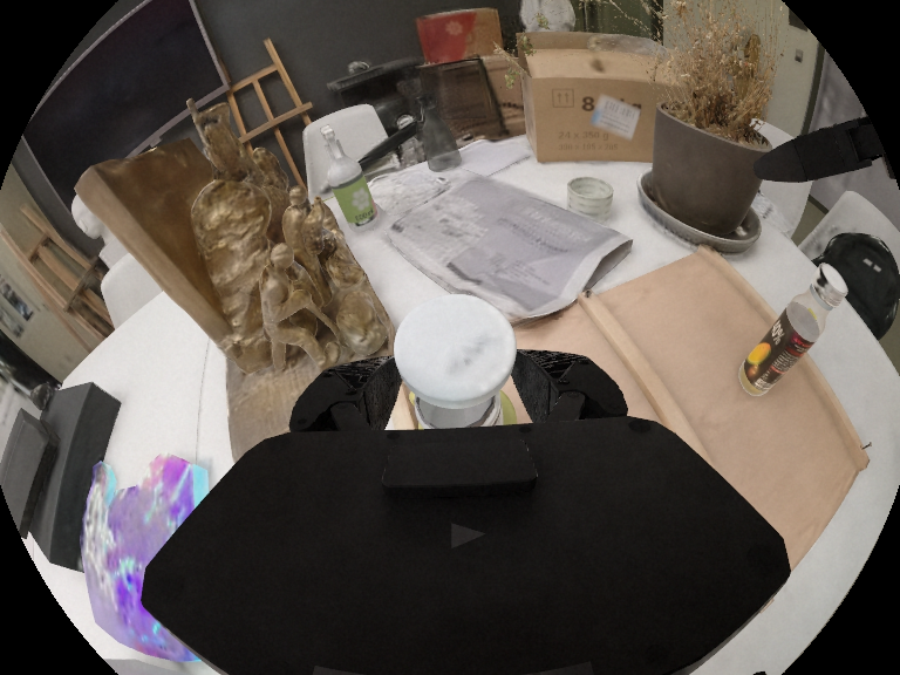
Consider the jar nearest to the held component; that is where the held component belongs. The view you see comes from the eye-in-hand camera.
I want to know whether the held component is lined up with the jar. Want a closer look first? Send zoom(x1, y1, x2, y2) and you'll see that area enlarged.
zoom(310, 310, 560, 560)
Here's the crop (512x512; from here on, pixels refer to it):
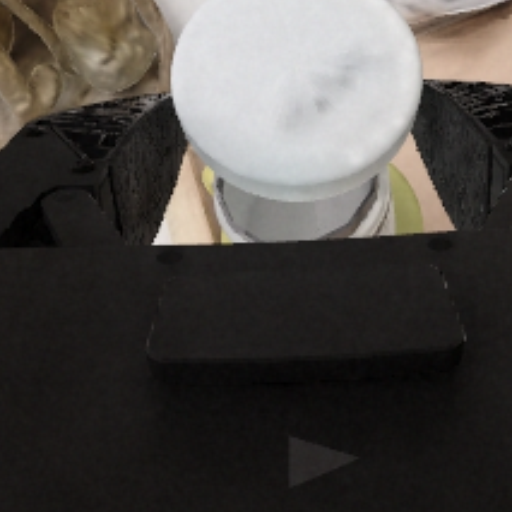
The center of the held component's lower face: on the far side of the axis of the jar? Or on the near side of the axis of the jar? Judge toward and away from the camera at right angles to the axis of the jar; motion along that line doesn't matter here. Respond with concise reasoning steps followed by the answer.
Lower end at (297, 85), jar at (293, 169)
Gap along the axis ≈ 49.8 mm
Pushed straight on, it lands at (325, 173)
Its miss has a component of 14.8 px to the near side
Scale that way ≈ 2.86 px/mm
Offset = 14.8 / 2.86 = 5.2 mm
Answer: Near side
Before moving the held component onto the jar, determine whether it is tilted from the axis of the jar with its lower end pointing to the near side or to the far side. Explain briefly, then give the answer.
If it were straight, the held component would be seen about 35° from end-on
It's seen about 28° from end-on
Its rear end leans 35 - 28 = 7° to the near side, so its lower end points to the far side
Answer: Far side
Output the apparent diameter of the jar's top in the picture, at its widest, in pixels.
169 px
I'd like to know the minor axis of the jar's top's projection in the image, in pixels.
147 px
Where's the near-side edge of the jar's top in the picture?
(320, 243)
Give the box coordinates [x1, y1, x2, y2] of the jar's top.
[213, 98, 377, 248]
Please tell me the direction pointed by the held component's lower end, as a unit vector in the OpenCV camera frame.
[0.04, 0.51, 0.86]
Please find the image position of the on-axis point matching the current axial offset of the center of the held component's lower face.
(258, 81)
